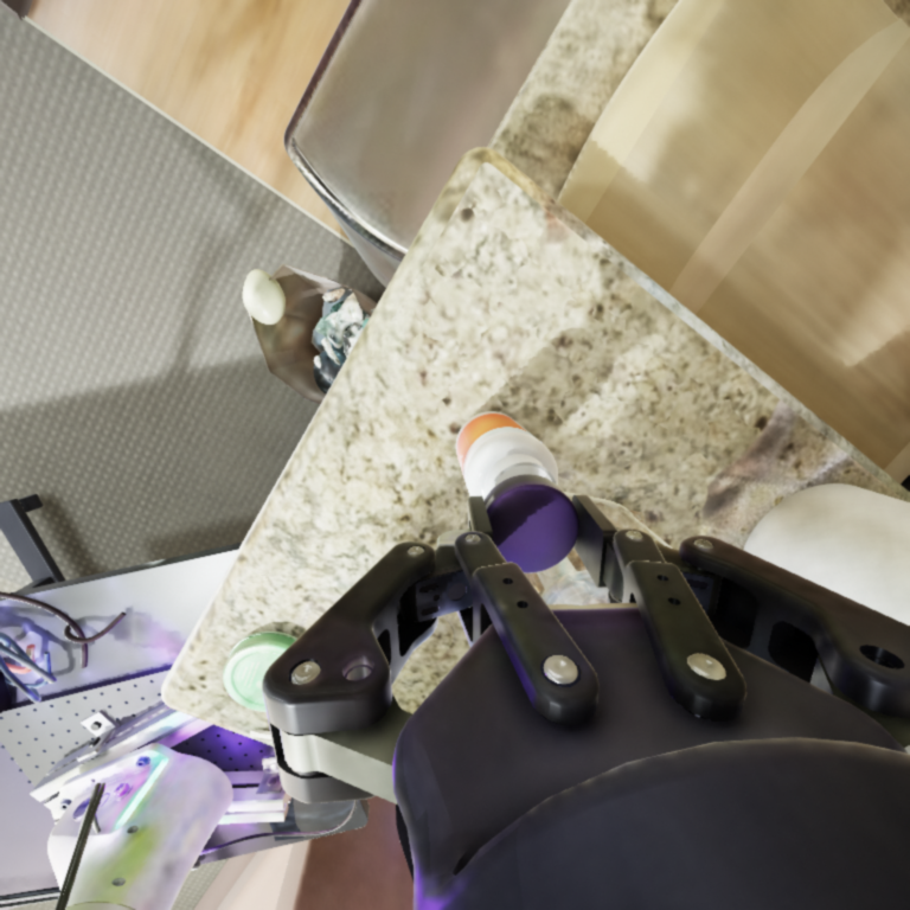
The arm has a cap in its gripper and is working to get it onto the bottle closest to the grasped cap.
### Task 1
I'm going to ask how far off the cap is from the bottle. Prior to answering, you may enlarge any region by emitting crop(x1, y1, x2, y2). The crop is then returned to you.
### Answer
crop(420, 430, 600, 610)
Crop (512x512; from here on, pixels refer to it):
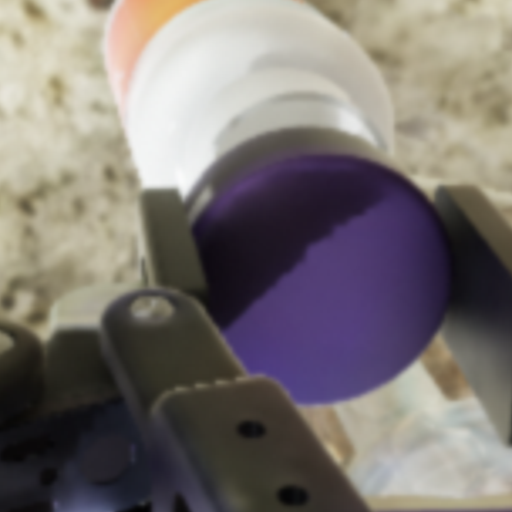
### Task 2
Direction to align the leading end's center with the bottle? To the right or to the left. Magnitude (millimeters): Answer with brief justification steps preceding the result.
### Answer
Leading end at (297, 245), bottle at (296, 185)
Gap along the axis ≈ 19.0 mm
Pushed straight on, it lands at (270, 199)
Its miss has a component of 25.3 px to the left
Scale that way ≈ 5.71 px/mm
Offset = 25.3 / 5.71 = 4.4 mm
Answer: Right, 4.4 mm
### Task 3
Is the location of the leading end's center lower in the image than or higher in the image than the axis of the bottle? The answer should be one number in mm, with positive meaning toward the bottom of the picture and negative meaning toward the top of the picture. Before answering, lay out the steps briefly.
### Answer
Leading end at (297, 245), bottle at (296, 185)
Gap along the axis ≈ 19.0 mm
Pushed straight on, it lands at (270, 199)
Its miss has a component of 12.4 px toward the bottom of the picture
Scale that way ≈ 5.41 px/mm
Offset = 12.4 / 5.41 = 2.3 mm
Answer: +2.3
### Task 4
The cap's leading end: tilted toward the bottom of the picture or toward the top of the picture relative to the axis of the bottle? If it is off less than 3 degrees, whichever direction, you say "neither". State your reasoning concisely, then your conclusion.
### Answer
Leading end at (297, 245)
10 mm back along its center line: (313, 274)
If it were straight, that would be at (314, 274)
The difference has a component of 0.5 px toward the bottom of the picture
At about 6.21 px/mm, that's 0.5 / 6.21 = 0.1 mm
Its tail end leans asin(0.1 / 10) = 1° that way, so its leading end points toward the top of the picture
Answer: neither
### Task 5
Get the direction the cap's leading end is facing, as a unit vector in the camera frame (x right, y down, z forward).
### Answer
[-0.06, -0.28, 0.96]
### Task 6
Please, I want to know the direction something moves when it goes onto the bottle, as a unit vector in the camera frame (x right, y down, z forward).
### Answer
[-0.07, -0.27, 0.96]
